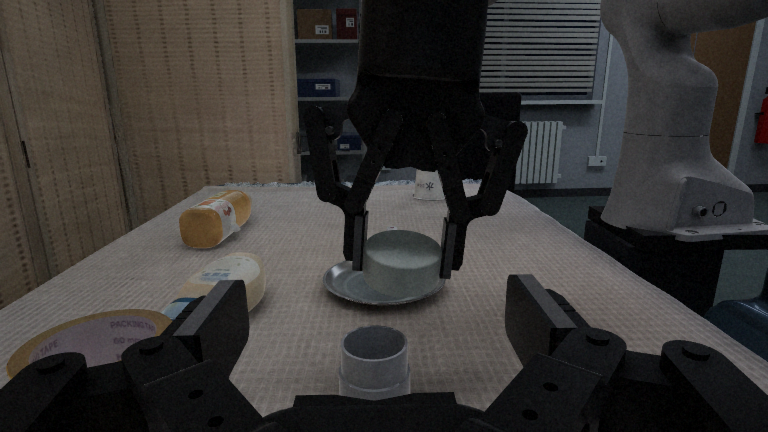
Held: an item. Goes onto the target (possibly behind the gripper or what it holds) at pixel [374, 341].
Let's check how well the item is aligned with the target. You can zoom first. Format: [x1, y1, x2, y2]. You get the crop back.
[320, 220, 490, 390]
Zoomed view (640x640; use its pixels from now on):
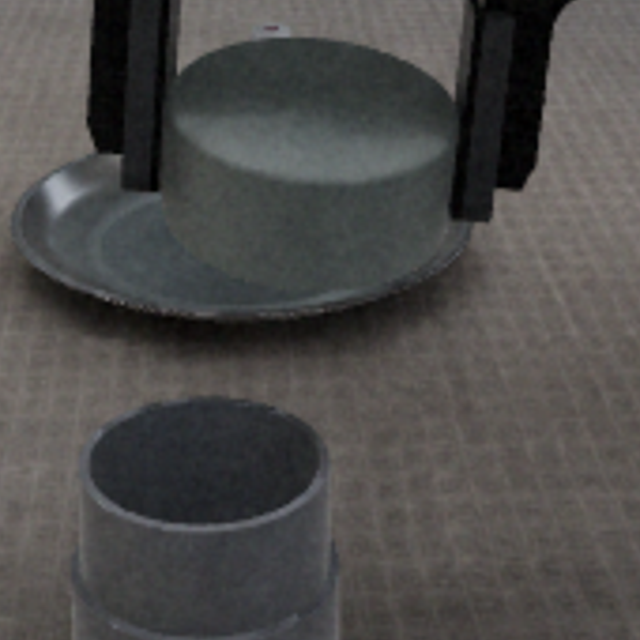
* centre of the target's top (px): (204, 458)
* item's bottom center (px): (304, 208)
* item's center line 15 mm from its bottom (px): (310, 136)
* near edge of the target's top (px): (200, 531)
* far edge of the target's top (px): (207, 395)
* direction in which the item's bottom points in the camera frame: [-0.06, 0.90, 0.42]
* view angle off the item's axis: 58°
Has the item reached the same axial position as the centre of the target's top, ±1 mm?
no
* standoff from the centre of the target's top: 41.5 mm
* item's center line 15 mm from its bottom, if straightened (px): (304, 130)
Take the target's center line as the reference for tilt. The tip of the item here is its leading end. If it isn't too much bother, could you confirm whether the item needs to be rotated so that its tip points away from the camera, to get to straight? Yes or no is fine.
No
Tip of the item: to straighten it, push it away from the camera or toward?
Toward
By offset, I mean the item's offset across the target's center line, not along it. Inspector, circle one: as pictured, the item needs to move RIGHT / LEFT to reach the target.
Left
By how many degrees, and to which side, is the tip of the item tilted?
4° to the left
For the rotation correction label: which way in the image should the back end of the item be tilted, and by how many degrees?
Left, 4°
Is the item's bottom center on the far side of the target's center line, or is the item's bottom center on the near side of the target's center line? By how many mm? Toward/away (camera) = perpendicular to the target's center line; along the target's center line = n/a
15.4 mm to the far side
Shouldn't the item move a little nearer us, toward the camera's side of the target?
Yes
